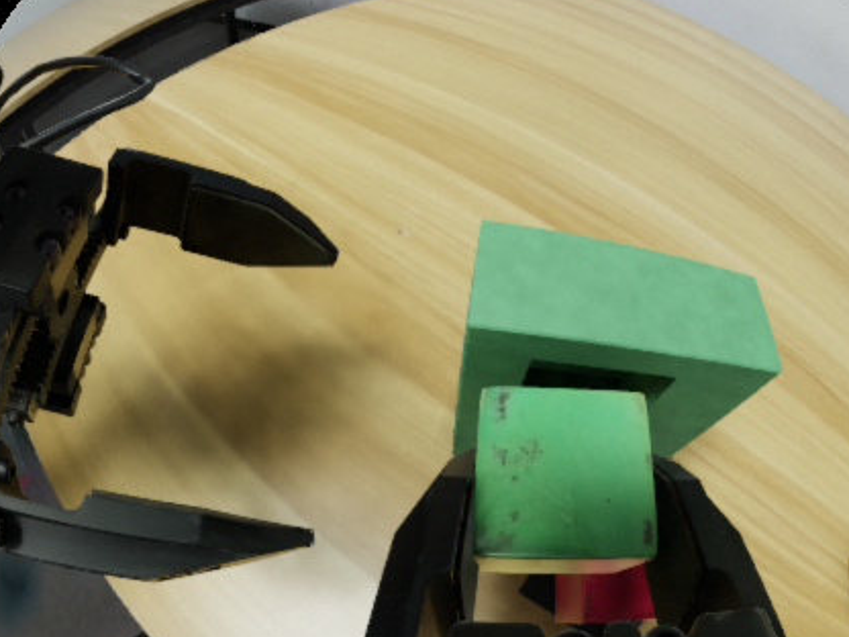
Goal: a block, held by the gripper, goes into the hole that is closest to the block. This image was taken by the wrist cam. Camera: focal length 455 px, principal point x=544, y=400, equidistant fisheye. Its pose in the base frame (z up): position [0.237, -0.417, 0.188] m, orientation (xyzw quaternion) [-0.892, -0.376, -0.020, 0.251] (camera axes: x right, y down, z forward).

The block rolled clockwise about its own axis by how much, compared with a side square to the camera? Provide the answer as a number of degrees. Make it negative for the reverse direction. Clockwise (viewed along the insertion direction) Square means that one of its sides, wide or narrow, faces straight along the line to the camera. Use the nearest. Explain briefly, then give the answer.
Across its leading end, its midline runs from x=483, y=418 to x=626, y=423
Square to the camera, that would run from x=484, y=421 to x=628, y=420
So it's rolled about 7° clockwise
So: 7
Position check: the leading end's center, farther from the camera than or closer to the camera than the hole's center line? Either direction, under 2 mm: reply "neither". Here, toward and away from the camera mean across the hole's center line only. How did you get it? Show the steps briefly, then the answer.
Leading end at x=556, y=421, hole at x=585, y=402
Gap along the axis ≈ 14.2 mm
Pushed straight in, it lands at x=555, y=375
Its miss has a component of 27.5 px closer to the camera
Scale that way ≈ 1.53 px/mm
Offset = 27.5 / 1.53 = 18.0 mm
So: Closer
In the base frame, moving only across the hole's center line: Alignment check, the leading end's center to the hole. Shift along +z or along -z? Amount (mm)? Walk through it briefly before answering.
Move right ≈ 8.8 mm, along [0.71, 0.65, 0.29]
Move farther from the camera ≈ 17.9 mm, along [0.21, 0.19, -0.96]
z: 8.8 × 0.29 + 17.9 × -0.96 = -14.6 mm
So: 14.6 mm -z
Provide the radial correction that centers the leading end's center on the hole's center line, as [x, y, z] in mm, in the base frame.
[10.0, 9.2, -14.7]
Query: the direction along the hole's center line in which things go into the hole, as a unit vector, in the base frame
[-0.67, 0.74, 0.00]
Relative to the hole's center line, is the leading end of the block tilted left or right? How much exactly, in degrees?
0 degrees
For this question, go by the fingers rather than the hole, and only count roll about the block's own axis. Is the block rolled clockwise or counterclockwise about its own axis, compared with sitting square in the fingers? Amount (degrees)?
2 degrees clockwise
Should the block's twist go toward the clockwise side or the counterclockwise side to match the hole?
clockwise
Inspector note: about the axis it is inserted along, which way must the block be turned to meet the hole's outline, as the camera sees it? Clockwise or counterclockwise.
clockwise
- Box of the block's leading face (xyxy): [480, 383, 647, 447]
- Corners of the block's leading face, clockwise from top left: x=480, y=383, x=647, y=391, x=611, y=447, x=485, y=443
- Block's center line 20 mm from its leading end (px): x=556, y=492
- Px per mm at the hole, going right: 3.1
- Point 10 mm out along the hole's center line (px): x=586, y=431
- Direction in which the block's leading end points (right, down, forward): [0.00, -0.90, 0.44]
